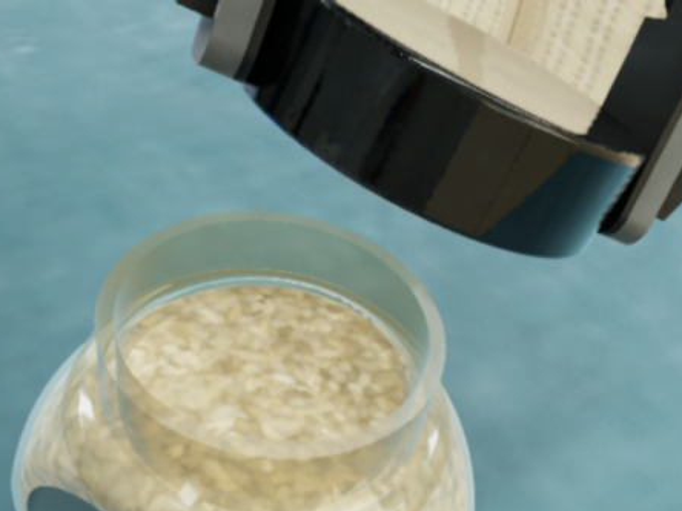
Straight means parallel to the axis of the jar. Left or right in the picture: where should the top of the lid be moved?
Left
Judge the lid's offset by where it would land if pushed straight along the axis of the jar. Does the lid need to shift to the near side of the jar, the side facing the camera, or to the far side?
near
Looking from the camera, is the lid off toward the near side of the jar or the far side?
Far side
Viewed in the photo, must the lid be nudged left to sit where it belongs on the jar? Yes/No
Yes
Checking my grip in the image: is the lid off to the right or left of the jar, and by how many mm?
Right, 18 mm
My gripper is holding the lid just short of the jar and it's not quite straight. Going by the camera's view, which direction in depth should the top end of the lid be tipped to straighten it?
Toward the camera
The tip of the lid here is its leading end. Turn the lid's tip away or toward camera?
away
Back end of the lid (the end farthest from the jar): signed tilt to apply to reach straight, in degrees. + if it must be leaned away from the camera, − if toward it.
-16°
